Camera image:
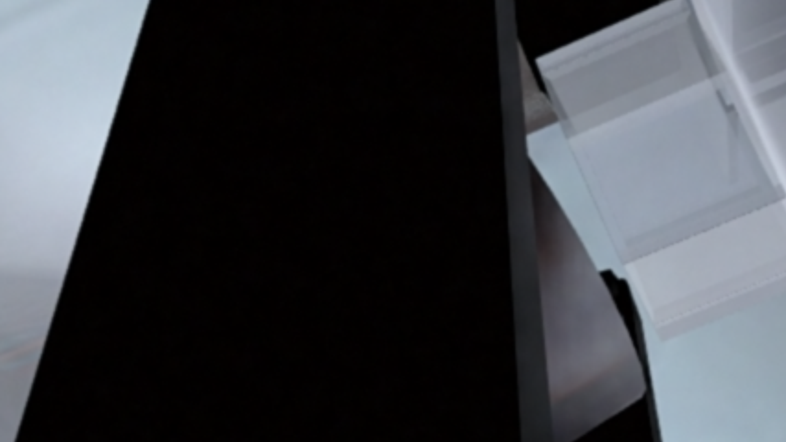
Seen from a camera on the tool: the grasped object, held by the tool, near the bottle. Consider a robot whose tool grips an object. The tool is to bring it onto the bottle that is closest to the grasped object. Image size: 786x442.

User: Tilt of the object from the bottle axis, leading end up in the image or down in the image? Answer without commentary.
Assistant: up
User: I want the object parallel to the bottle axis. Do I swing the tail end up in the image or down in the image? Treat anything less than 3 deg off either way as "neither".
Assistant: up
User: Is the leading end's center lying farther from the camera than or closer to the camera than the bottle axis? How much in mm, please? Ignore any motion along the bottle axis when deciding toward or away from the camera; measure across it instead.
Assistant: Hard to tell from this view: probably between 15 mm closer and 1 mm farther. A closer look or another angle would help.
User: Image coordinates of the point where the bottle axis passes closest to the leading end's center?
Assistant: (538, 219)
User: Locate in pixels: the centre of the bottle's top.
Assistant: (598, 194)
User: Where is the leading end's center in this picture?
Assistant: (534, 223)
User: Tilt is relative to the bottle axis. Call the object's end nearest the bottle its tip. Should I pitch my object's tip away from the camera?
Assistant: No.
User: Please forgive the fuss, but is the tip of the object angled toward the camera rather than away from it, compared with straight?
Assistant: No
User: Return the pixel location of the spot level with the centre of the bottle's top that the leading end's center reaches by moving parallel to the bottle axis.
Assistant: (597, 196)
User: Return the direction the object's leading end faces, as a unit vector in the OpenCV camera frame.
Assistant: [0.87, -0.48, 0.12]
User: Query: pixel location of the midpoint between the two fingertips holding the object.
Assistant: (418, 181)
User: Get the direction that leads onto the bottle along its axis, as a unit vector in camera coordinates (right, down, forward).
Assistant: [0.90, -0.41, -0.14]
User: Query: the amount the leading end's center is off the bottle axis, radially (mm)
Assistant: 4 mm
